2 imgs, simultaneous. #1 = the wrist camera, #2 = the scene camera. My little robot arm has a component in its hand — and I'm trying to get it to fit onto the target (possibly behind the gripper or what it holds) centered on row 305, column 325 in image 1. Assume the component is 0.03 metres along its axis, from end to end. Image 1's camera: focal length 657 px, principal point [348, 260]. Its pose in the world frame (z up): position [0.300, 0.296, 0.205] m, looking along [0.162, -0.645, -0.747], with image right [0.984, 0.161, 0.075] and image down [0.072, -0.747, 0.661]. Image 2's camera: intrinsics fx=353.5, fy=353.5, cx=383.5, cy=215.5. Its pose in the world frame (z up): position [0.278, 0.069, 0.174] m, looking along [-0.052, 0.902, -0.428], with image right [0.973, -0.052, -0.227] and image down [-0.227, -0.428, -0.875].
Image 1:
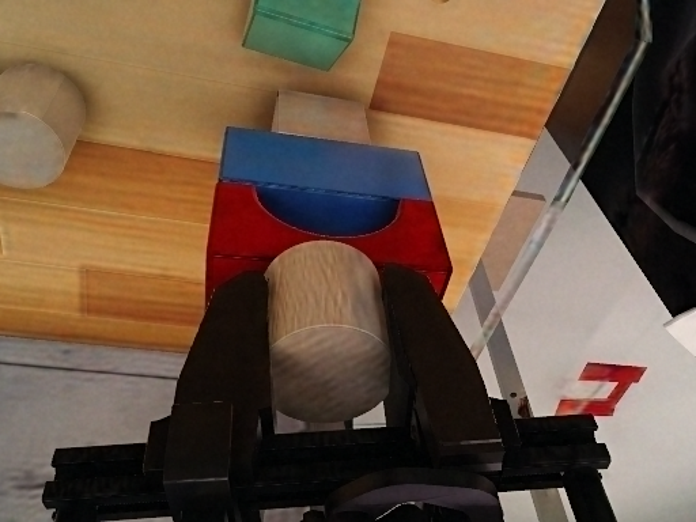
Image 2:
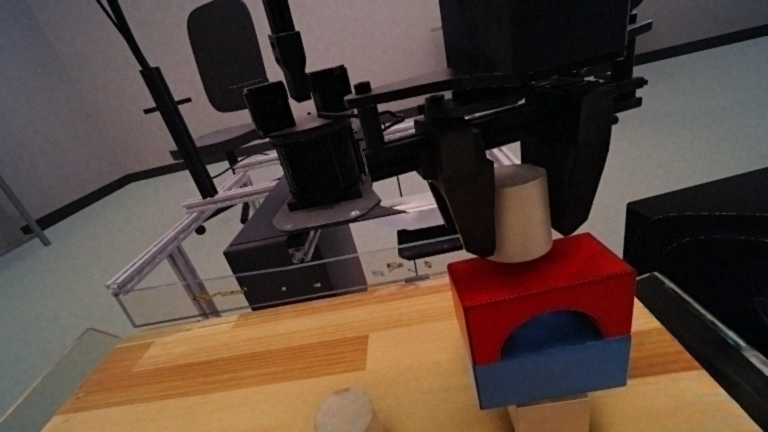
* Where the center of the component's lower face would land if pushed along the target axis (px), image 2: [514, 254]
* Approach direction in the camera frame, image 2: [0.23, 0.87, 0.43]
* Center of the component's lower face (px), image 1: [321, 288]
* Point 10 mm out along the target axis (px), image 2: [530, 243]
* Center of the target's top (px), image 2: [531, 265]
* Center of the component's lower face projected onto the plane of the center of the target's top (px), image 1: [320, 275]
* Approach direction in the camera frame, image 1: [-0.07, -0.66, 0.75]
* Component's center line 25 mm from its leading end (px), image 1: [326, 362]
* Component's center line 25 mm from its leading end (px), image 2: [506, 186]
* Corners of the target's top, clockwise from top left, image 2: [445, 262], [589, 230], [639, 270], [463, 308]
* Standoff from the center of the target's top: 4.3 mm
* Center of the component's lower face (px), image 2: [513, 245]
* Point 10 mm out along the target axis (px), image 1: [328, 334]
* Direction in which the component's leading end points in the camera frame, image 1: [-0.08, -0.59, 0.81]
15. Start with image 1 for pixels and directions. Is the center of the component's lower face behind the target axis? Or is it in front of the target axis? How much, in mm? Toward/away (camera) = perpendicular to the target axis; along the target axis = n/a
In front, 10.2 mm
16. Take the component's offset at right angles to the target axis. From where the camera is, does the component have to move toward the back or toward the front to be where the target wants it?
back
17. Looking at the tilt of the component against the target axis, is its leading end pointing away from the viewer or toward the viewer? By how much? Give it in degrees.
Away, 5.5 degrees
